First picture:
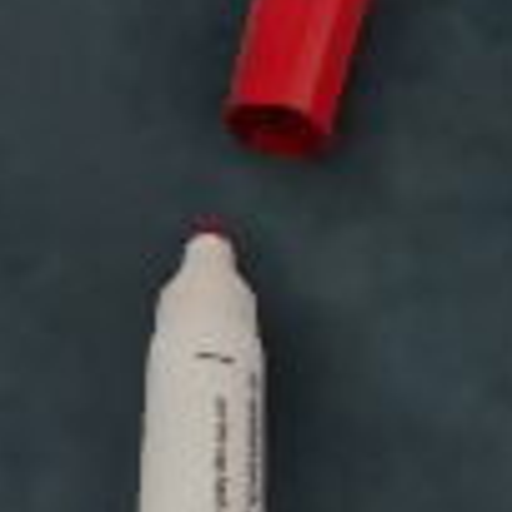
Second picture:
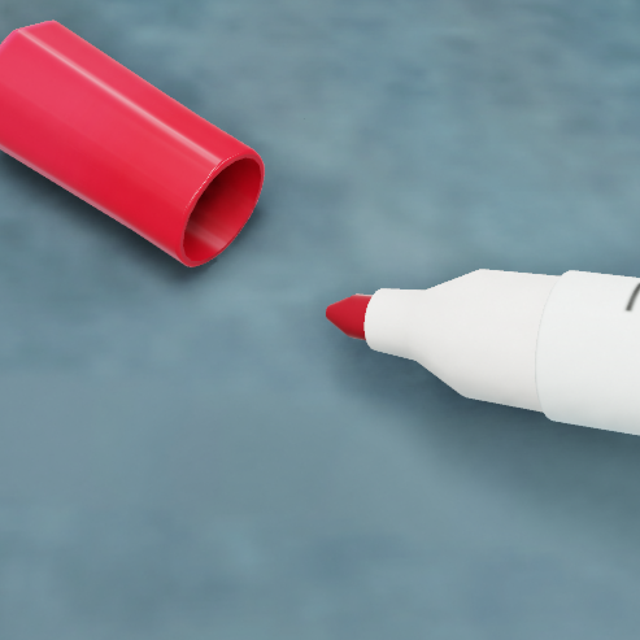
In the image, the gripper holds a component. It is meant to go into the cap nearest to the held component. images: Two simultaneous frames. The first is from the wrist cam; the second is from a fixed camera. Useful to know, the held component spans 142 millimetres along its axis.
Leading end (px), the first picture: (209, 225)
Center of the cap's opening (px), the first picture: (274, 130)
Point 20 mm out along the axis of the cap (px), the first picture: (243, 246)
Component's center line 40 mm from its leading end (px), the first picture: (203, 432)
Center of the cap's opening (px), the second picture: (223, 209)
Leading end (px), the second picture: (329, 312)
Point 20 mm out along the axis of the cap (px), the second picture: (364, 299)
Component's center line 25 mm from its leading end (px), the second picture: (552, 343)
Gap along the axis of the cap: 19.0 mm
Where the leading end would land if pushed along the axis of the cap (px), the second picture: (192, 223)
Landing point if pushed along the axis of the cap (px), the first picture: (240, 115)
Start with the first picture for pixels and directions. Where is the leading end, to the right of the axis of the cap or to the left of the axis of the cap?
Left
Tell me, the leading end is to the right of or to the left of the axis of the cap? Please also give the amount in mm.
Left, 5.3 mm
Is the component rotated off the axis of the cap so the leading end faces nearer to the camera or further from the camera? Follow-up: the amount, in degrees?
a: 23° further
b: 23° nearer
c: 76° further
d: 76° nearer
a
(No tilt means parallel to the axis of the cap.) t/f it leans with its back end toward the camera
true
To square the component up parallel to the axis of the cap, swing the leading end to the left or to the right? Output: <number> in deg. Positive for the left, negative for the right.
-9
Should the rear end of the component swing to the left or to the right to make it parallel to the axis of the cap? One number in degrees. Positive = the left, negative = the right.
9
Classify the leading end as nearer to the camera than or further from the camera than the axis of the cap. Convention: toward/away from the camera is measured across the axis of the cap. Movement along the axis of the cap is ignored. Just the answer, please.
Nearer
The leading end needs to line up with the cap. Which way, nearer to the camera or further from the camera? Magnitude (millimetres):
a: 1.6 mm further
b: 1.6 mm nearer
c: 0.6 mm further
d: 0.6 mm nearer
a
